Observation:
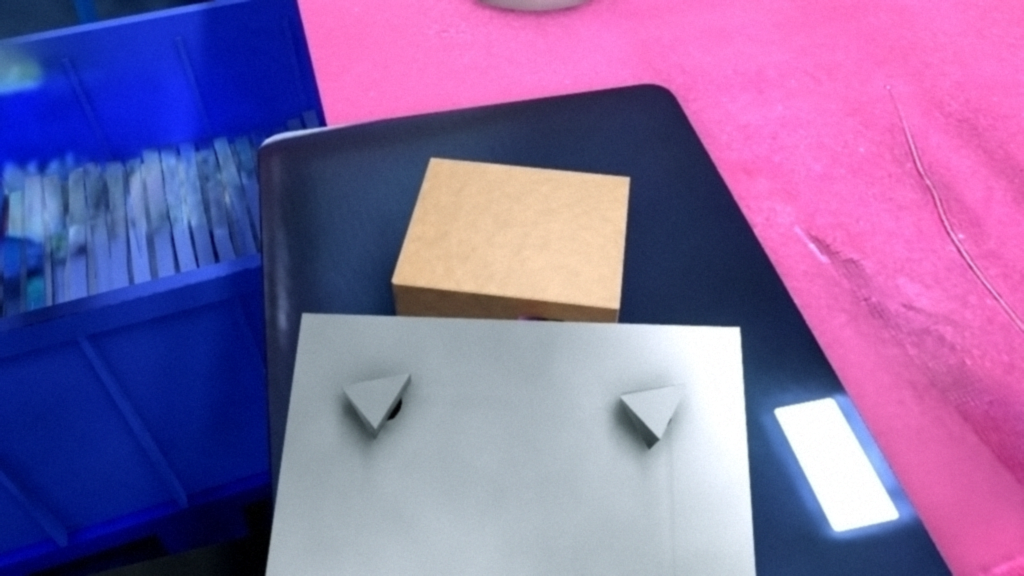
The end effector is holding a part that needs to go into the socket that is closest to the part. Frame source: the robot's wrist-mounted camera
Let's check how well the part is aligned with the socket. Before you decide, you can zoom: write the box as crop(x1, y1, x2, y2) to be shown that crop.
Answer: crop(470, 220, 610, 360)
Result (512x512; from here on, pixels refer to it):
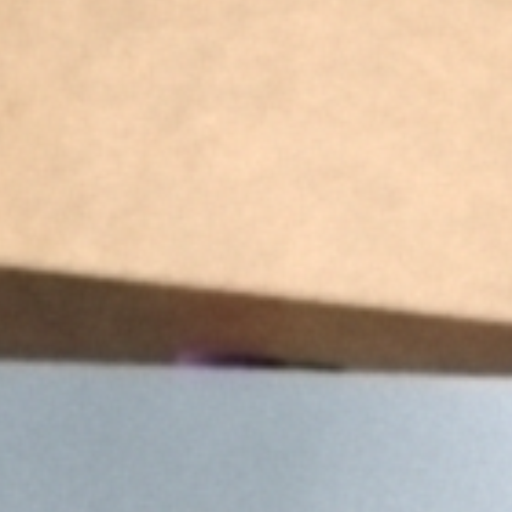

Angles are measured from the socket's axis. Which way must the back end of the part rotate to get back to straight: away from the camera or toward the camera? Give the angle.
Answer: Away from the camera, 10°

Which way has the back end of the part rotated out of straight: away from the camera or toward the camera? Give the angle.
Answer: Toward the camera, 10°
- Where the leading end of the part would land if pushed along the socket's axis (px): (223, 353)
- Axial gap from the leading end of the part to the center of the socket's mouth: 0.0 cm
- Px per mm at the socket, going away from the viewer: 8.7
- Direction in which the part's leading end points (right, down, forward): [0.04, -0.63, 0.77]
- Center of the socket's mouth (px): (295, 402)

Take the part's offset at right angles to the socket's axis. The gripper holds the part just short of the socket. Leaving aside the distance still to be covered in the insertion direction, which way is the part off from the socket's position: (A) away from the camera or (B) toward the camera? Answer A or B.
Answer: B

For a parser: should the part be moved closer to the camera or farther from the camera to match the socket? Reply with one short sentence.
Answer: It should be moved farther from the camera.

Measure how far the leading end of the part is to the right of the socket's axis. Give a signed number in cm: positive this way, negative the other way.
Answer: -0.6

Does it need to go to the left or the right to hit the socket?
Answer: right
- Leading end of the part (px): (222, 358)

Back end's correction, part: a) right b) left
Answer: b

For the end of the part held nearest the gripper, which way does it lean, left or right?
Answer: right
